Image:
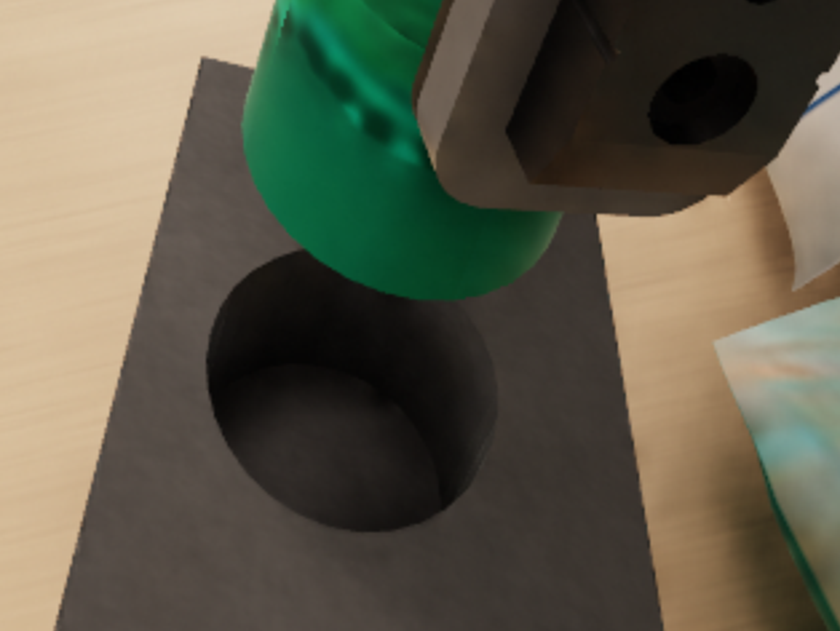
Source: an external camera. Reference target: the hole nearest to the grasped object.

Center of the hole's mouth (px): (357, 374)
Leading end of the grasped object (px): (406, 154)
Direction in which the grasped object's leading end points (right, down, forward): [-0.27, 0.73, 0.62]
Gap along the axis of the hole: 32.1 mm
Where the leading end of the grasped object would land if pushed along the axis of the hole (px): (322, 382)
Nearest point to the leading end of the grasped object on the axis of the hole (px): (445, 148)
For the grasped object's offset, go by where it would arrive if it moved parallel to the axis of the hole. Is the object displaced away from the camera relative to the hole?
No
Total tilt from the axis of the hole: 0°
